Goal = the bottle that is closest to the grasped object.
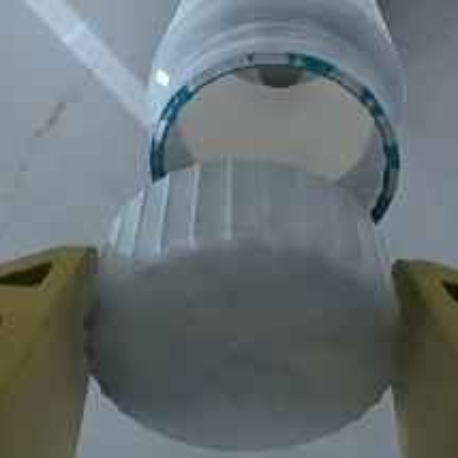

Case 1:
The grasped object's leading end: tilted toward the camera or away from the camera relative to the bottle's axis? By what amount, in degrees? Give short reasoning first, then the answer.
Leading end at (243, 272)
10 mm back along its center line: (243, 326)
If it were straight, that would be at (239, 321)
The difference has a component of 4.6 px away from the camera
At about 5.66 px/mm, that's 4.6 / 5.66 = 0.8 mm
Its rear end leans asin(0.8 / 10) = 5° that way, so its leading end points toward the camera
=> Toward, 5°

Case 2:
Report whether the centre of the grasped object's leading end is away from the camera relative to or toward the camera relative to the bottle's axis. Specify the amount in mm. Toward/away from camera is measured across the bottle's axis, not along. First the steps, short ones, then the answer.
Leading end at (243, 272), bottle at (273, 170)
Gap along the axis ≈ 2.5 mm
Pushed straight on, it lands at (244, 261)
Its miss has a component of 92.9 px away from the camera
Scale that way ≈ 5.66 px/mm
Offset = 92.9 / 5.66 = 16.4 mm
=> Away, 16.4 mm

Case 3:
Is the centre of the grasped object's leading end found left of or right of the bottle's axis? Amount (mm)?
Left, 3.3 mm

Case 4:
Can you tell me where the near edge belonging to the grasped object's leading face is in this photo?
(251, 155)

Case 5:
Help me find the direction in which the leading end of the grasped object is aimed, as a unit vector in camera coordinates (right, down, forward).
[0.01, -0.49, 0.87]
